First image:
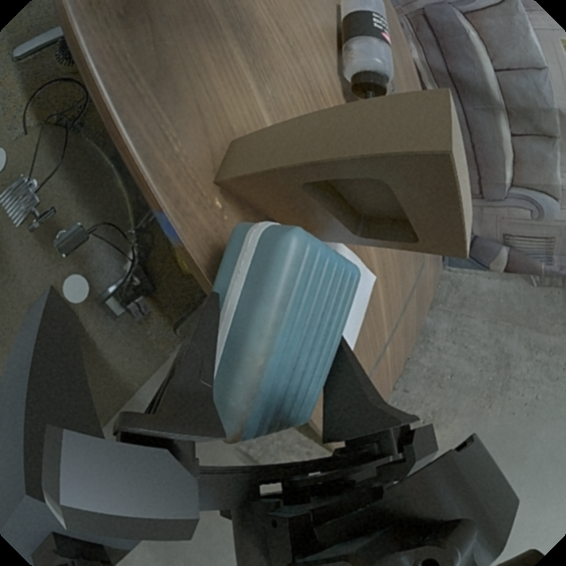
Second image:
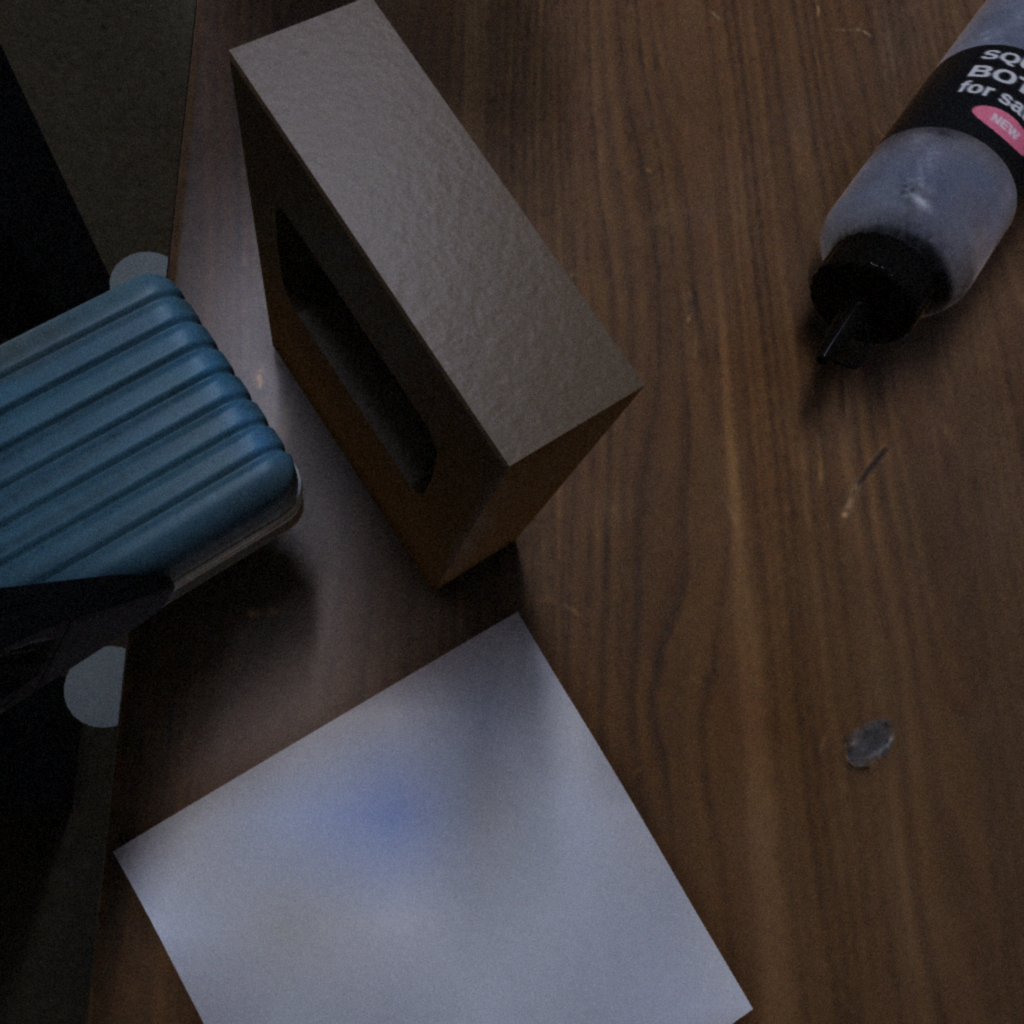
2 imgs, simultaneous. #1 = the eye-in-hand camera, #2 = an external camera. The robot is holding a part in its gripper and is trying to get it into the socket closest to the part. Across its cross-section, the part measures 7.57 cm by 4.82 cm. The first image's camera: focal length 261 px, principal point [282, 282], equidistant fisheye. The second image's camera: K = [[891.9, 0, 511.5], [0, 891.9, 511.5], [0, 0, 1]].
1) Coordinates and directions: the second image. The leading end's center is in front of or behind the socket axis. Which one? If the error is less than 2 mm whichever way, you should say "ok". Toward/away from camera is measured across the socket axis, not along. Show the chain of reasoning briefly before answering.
The second image: leading end at [247, 393], socket at [353, 360]
The first image: leading end at [305, 241], socket at [367, 215]
Let g be the gap along the axis, d the offset away from the second image's camera, and s the offset downward in the second image
s ≈ -5.3 mm
In the second image it looks 31.4 mm out along the axis: 0.97 g + 0.23 d = 31.4
In the first image it looks -30.2 mm across the axis (right is positive): -0.99 d + 0.13 s = -30.2
Solving: g = 25.3 mm, d = 29.8 mm
=> Behind
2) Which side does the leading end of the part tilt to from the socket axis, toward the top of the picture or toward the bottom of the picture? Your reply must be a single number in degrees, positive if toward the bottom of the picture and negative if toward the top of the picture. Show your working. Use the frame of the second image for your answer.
Leading end at [247, 393]
50 mm back along its center line: [86, 483]
If it were straight, that would be at [82, 478]
The difference has a component of 6.5 px toward the bottom of the picture
At about 3.78 px/mm, that's 6.5 / 3.78 = 1.7 mm
Its rear end leans asin(1.7 / 50) = 2° that way, so its leading end points toward the top of the picture
=> -2
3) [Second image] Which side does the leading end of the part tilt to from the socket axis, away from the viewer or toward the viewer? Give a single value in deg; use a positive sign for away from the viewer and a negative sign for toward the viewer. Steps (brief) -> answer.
If it were straight, the part would be seen about 83° from end-on
It's seen about 85° from end-on
Its rear end leans 85 - 83 = 2° away from the viewer, so its leading end points toward the viewer
=> -2
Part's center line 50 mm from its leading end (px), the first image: [278, 325]
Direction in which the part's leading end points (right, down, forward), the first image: [0.31, -0.95, 0.03]
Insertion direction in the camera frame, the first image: [0.29, -0.95, 0.07]
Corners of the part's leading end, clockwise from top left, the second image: [175, 274], [302, 464], [310, 499], [200, 333]
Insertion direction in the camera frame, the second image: [0.81, -0.50, 0.30]
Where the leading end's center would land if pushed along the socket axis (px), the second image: [323, 354]
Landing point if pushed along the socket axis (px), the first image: [317, 202]
